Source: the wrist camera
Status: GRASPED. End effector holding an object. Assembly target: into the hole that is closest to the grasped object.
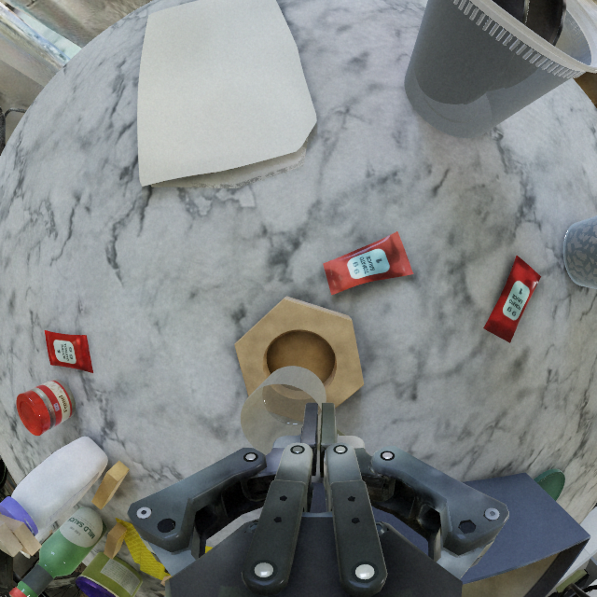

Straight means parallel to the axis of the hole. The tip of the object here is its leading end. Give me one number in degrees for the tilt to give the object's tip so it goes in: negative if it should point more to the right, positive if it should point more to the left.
+5°
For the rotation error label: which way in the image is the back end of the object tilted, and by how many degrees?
Left, 5°
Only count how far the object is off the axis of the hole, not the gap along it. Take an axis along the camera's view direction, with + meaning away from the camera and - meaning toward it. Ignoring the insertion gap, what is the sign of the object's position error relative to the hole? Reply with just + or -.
+
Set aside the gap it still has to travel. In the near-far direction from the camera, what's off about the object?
It's too far from the camera.
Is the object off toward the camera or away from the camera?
away from the camera
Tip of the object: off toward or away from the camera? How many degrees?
Away, 3°
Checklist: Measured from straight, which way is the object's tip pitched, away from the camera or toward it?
The tip is pitched 3° away from the camera.
